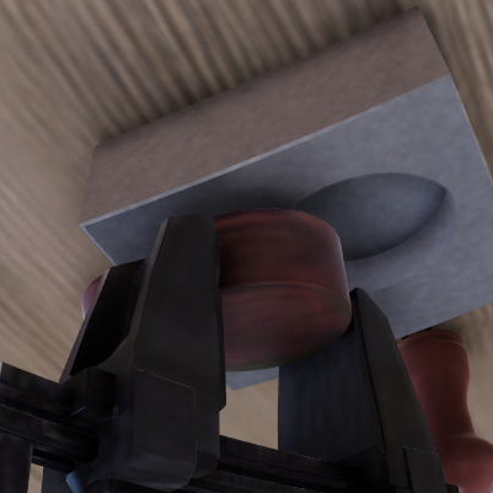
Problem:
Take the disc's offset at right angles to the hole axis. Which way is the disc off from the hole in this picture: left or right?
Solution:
left
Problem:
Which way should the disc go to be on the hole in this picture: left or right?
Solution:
right
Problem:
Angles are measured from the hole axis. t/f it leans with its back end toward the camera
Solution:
false
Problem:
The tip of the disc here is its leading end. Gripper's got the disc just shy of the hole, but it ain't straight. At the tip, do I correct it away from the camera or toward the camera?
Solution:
Away
